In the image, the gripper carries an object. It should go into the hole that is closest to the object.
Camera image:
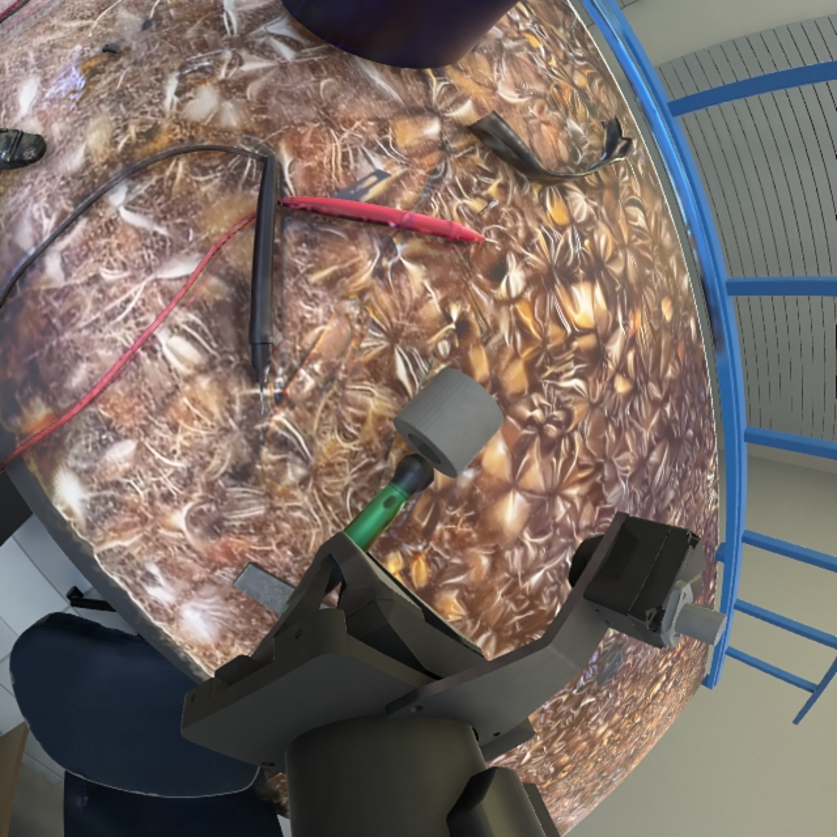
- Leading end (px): [423, 462]
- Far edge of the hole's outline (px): [421, 452]
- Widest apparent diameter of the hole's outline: 45 px
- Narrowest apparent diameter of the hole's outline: 10 px
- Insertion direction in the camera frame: [0.67, -0.70, 0.26]
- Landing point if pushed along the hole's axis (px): [431, 453]
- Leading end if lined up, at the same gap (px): [416, 457]
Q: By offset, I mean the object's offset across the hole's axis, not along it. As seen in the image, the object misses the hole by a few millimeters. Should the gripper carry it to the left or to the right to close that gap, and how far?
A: To the left, 4 mm
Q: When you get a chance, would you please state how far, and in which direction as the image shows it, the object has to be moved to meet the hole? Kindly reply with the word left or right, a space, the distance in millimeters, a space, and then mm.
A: left 4 mm
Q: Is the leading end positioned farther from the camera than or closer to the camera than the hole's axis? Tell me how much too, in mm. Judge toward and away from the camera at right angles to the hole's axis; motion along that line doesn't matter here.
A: Unclear from this view: probably between 9 mm closer and 4 mm farther. I'd look again from closer, or from another side.
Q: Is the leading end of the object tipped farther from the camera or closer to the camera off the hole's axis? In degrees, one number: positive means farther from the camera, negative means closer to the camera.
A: 1
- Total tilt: 2°
